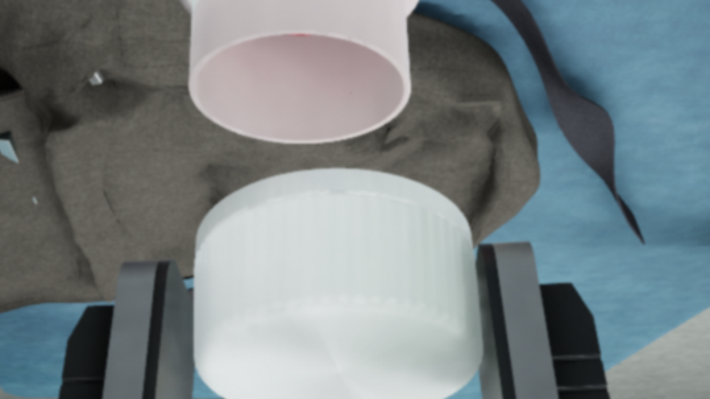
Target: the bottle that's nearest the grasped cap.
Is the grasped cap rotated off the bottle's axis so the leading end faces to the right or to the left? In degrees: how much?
1° left
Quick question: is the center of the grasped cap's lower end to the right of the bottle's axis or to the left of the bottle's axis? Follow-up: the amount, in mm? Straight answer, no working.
5 mm right
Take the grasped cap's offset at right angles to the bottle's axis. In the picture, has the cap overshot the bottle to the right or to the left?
It has overshot to the right.
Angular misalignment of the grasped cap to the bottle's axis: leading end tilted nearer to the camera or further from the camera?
further
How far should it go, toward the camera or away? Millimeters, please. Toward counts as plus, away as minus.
+4 mm
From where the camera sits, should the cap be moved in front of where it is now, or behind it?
in front
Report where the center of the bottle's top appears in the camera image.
x=300, y=93
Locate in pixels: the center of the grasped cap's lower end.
x=334, y=247
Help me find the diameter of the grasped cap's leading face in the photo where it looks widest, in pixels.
274
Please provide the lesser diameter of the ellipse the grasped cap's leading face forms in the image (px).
142
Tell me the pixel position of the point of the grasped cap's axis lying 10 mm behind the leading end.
x=336, y=307
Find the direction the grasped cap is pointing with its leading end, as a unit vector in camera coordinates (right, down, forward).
[-0.02, -0.82, 0.58]
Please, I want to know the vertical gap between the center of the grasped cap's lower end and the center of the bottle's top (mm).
24
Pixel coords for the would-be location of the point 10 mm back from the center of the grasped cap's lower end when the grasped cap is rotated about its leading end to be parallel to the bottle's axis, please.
x=335, y=312
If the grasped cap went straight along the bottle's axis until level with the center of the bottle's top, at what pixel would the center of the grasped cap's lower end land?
x=331, y=107
